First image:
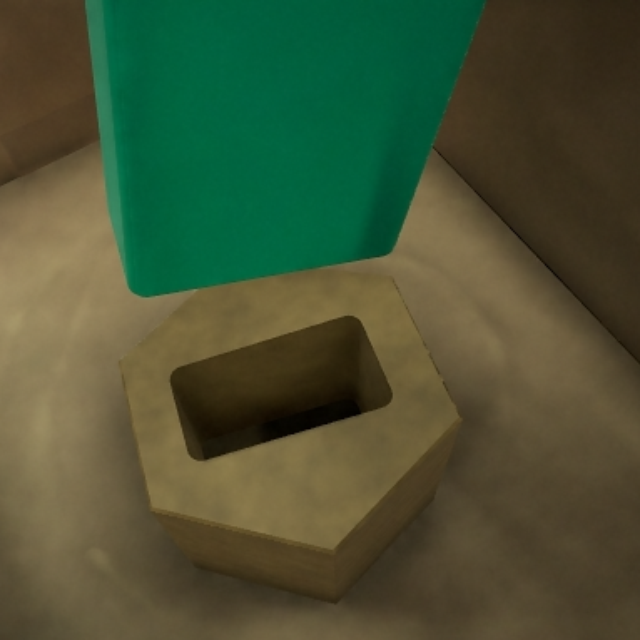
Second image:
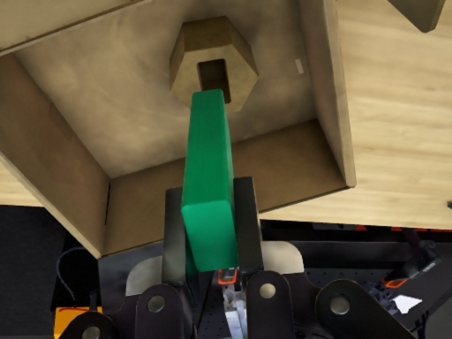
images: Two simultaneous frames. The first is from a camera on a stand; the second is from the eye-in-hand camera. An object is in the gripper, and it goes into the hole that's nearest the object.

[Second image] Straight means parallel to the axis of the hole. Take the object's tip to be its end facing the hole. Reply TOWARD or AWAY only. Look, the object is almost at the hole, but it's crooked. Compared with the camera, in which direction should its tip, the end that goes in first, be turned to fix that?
TOWARD
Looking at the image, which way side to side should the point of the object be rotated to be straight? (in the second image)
Left
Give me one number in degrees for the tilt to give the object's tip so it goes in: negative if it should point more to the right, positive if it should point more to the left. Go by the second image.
+3°
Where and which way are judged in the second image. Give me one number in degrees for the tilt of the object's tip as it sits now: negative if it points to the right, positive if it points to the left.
-3°
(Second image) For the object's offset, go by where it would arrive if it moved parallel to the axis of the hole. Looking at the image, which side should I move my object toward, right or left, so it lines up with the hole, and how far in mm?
Right, 4 mm
